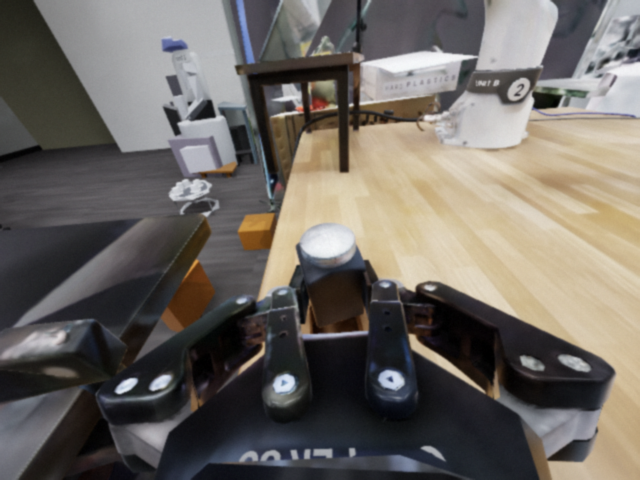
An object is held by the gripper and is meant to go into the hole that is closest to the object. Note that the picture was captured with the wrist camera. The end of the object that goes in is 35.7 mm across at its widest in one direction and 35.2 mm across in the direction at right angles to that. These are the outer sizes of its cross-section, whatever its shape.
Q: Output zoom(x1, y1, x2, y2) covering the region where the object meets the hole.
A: zoom(270, 220, 480, 430)
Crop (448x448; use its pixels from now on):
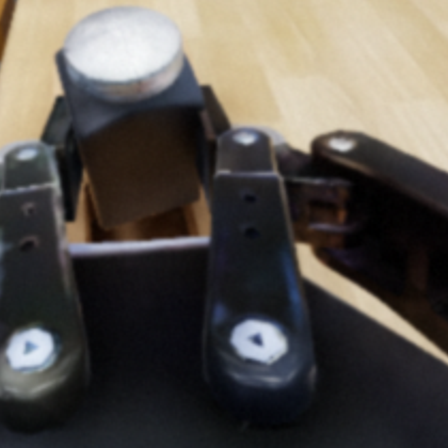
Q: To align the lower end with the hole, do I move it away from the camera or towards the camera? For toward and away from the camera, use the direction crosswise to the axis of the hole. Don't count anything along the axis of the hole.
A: Towards
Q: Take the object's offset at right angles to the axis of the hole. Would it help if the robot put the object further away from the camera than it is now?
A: No
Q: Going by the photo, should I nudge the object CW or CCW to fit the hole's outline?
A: Nudge it 11° CW.
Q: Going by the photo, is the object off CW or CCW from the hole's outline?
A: It's off 11° CCW.
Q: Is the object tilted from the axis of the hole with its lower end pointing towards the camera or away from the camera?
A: Away
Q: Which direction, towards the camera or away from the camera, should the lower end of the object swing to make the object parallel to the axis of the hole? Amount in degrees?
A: 8° towards
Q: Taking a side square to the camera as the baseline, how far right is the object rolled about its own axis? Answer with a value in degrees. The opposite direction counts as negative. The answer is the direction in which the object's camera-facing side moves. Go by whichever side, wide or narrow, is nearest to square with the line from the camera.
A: +13
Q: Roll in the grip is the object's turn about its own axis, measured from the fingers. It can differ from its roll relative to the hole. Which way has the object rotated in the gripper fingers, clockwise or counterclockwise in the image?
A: Counterclockwise
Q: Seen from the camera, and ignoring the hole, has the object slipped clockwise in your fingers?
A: No
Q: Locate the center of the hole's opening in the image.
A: (139, 222)
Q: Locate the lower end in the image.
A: (136, 171)
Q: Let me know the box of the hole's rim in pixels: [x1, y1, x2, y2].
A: [83, 172, 207, 282]
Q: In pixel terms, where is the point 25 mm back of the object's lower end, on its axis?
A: (133, 130)
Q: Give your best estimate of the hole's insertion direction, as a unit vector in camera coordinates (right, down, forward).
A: [0.09, 0.80, 0.60]
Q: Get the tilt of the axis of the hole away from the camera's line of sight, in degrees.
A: 33
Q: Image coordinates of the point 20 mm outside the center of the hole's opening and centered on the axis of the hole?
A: (136, 184)
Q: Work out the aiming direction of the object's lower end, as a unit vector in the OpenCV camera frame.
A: [0.09, 0.71, 0.70]
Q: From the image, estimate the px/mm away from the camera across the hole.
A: 2.7
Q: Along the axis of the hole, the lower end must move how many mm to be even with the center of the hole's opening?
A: 3.5 mm
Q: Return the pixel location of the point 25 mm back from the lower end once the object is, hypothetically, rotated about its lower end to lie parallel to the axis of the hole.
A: (132, 122)
